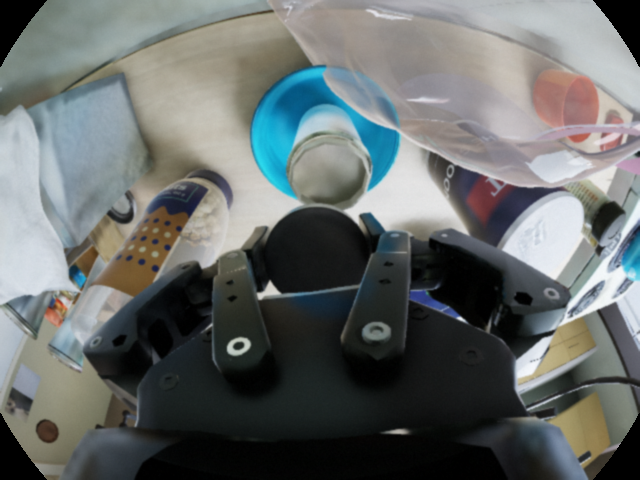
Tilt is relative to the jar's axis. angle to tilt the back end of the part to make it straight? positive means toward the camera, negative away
-26°

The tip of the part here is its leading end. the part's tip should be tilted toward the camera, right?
yes

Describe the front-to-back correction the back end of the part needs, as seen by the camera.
Leaning away from the camera

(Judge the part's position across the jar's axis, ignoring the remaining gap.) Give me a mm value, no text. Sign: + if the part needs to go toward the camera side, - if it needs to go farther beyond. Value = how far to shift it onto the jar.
25.7

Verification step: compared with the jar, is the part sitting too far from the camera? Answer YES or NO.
YES

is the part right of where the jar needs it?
no
